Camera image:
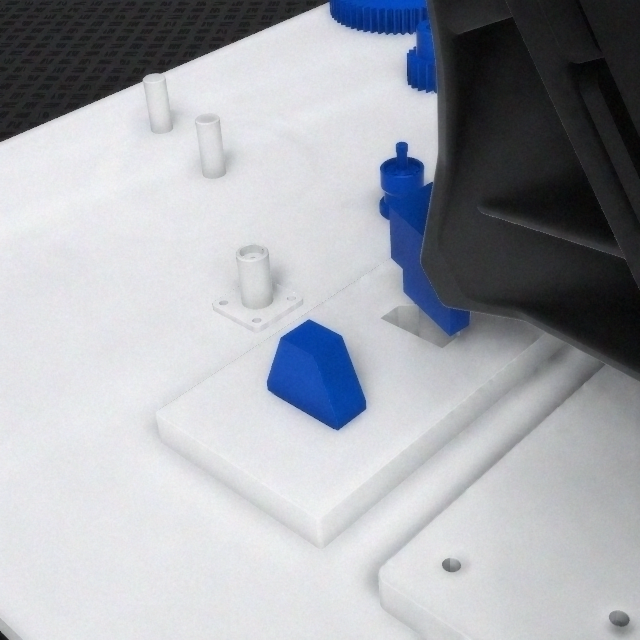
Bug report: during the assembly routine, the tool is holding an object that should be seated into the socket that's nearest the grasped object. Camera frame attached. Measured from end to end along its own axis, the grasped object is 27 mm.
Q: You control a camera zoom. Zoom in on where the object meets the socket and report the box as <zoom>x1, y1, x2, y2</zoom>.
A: <zoom>330, 200, 540, 410</zoom>
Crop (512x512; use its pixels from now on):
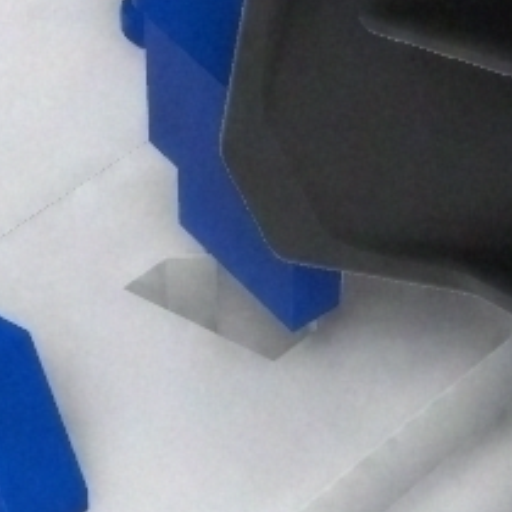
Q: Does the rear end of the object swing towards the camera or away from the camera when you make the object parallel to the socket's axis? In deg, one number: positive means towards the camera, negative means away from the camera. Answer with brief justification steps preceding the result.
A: Bottom at (270, 255)
10 mm back along its center line: (271, 182)
If it were straight, that would be at (270, 165)
The difference has a component of 14.8 px towards the camera
At about 6.09 px/mm, that's 14.8 / 6.09 = 2.4 mm
Its rear end leans asin(2.4 / 10) = 14° that way, so its bottom points away from the camera
Answer: -14
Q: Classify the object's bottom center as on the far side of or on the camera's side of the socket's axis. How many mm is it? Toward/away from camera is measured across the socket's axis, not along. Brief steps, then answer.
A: Bottom at (270, 255), socket at (230, 298)
Gap along the axis ≈ 9.3 mm
Pushed straight in, it lands at (269, 335)
Its miss has a component of 37.4 px towards the camera
Scale that way ≈ 6.19 px/mm
Offset = 37.4 / 6.19 = 6.0 mm
Answer: 6.0 mm to the camera's side
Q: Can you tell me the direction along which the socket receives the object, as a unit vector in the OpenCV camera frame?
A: [0.06, 0.81, 0.58]
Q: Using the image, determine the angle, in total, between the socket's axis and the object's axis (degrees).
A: 14
